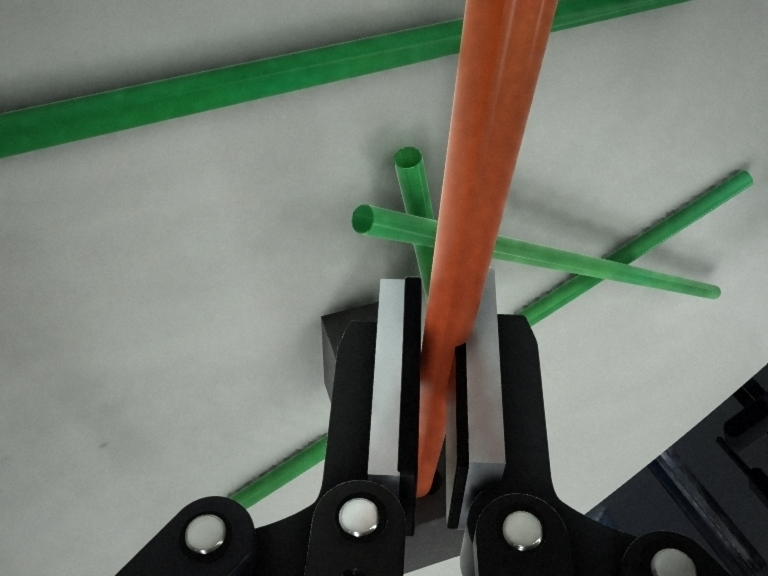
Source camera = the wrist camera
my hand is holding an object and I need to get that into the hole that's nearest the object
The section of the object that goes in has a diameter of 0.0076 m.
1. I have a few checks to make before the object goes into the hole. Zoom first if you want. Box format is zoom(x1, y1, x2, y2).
zoom(370, 430, 470, 530)
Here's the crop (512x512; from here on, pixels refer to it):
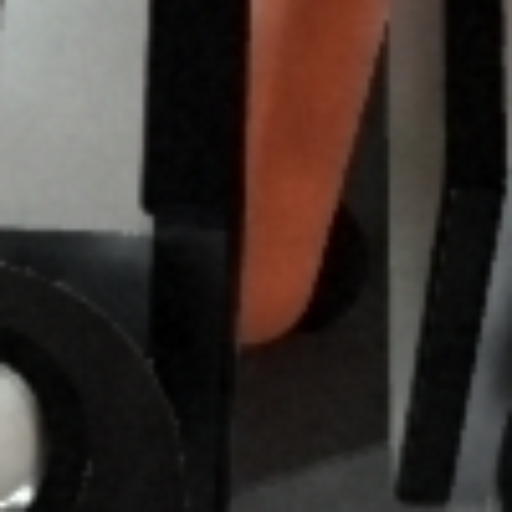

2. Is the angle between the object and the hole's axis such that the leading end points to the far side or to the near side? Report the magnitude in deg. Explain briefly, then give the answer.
If it were straight, the object would be seen about 22° from end-on
It's seen about 14° from end-on
Its tail end leans 22 - 14 = 8° to the near side, so its leading end points to the far side
Final answer: far side, 8°

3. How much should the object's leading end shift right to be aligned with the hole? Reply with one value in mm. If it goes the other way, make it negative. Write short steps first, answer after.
Leading end at (242, 271), hole at (288, 257)
Gap along the axis ≈ 0.8 mm
Pushed straight in, it lands at (241, 276)
Its miss has a component of 42.5 px left
Scale that way ≈ 19.25 px/mm
Offset = 42.5 / 19.25 = 2.2 mm
Final answer: 2.2

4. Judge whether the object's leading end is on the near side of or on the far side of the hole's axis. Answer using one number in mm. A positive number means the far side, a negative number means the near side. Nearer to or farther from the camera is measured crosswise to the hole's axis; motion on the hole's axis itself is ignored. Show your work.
Leading end at (242, 271), hole at (288, 257)
Gap along the axis ≈ 0.8 mm
Pushed straight in, it lands at (241, 276)
Its miss has a component of 29.4 px to the near side
Scale that way ≈ 18.22 px/mm
Offset = 29.4 / 18.22 = 1.6 mm
Final answer: -1.6
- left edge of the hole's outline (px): (209, 239)
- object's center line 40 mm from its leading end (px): (285, 43)
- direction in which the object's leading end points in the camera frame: [-0.01, 0.46, 0.89]
